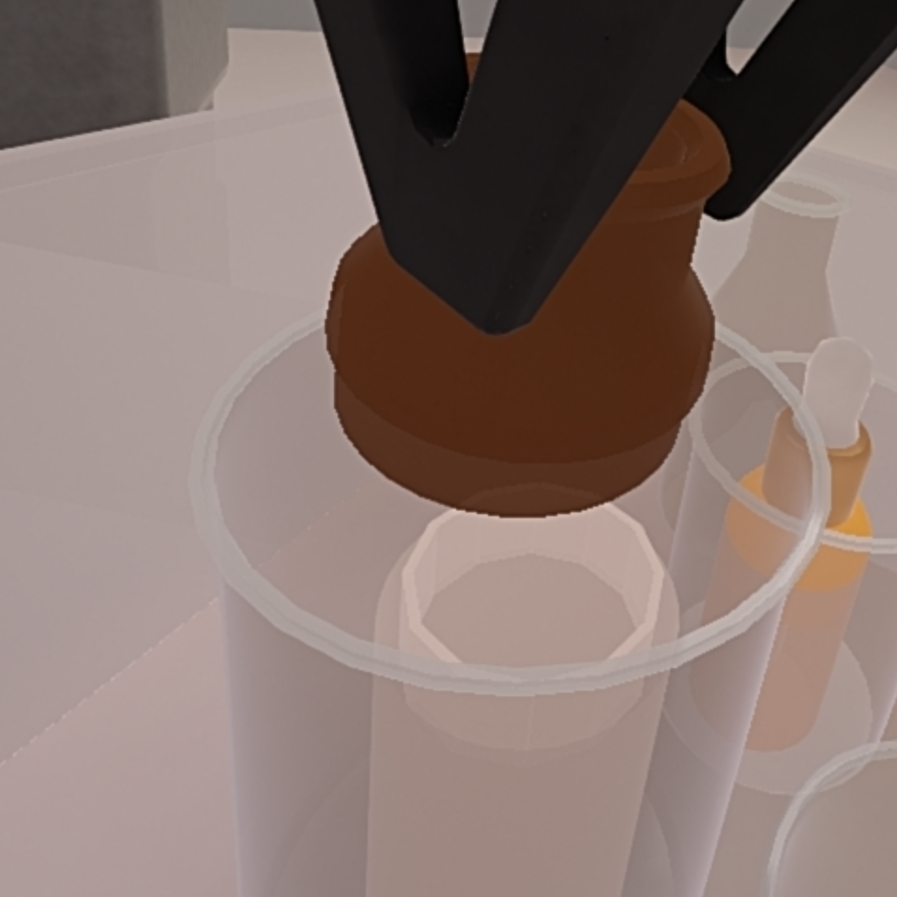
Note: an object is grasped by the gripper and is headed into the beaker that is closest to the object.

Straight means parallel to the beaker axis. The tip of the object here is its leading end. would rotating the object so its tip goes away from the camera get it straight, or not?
no
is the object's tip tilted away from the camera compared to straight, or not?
yes
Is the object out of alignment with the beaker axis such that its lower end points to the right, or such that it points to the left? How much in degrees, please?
4° left
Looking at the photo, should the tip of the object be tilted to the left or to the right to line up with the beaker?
To the right.
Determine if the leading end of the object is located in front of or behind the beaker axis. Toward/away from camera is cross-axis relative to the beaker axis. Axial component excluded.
In front
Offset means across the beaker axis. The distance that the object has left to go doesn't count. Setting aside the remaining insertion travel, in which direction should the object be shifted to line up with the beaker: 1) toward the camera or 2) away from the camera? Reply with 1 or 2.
2
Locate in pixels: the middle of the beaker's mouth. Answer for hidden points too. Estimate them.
(538, 408)
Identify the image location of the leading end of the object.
(517, 383)
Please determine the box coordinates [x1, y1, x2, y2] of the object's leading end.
[333, 287, 681, 517]
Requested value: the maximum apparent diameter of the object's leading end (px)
348
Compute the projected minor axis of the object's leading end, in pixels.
228
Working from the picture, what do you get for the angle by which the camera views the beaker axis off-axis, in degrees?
53
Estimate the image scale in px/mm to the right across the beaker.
8.4
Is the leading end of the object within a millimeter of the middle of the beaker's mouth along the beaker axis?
No
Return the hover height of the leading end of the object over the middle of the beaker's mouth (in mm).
6
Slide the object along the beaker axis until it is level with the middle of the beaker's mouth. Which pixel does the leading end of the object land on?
(513, 423)
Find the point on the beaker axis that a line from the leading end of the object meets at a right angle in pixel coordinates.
(542, 369)
